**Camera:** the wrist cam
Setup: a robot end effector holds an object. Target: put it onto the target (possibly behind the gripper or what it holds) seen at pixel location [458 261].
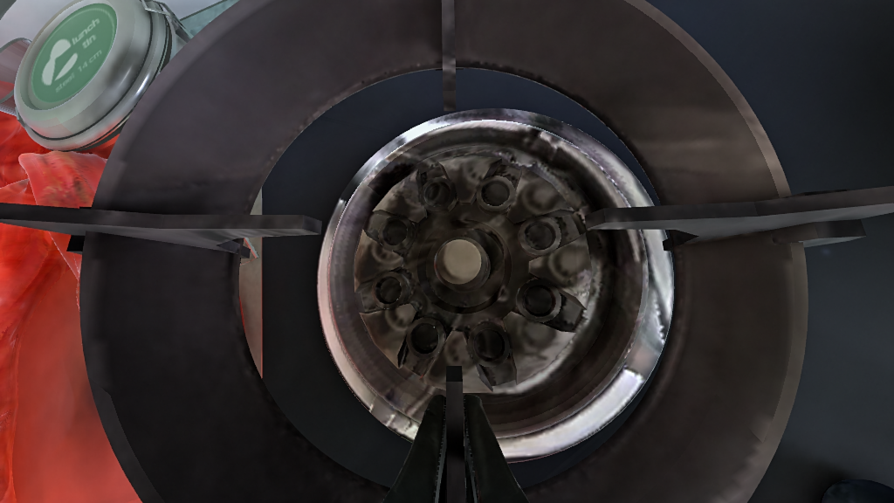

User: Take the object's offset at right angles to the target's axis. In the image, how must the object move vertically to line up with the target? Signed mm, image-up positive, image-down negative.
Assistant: -2 mm

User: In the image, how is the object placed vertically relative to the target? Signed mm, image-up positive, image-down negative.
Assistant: +2 mm

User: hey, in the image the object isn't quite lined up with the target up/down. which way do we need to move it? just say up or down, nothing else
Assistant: down

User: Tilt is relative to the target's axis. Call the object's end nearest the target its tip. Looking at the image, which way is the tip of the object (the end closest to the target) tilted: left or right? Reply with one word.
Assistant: left

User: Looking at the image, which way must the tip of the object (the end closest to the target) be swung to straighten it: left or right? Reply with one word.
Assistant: right
